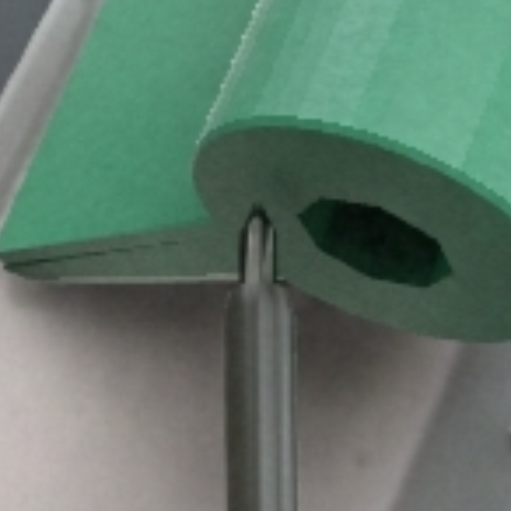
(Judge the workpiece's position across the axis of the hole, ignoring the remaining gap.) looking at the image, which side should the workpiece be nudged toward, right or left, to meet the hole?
right
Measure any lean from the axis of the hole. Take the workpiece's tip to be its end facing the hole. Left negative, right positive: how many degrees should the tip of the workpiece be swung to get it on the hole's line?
22.2°
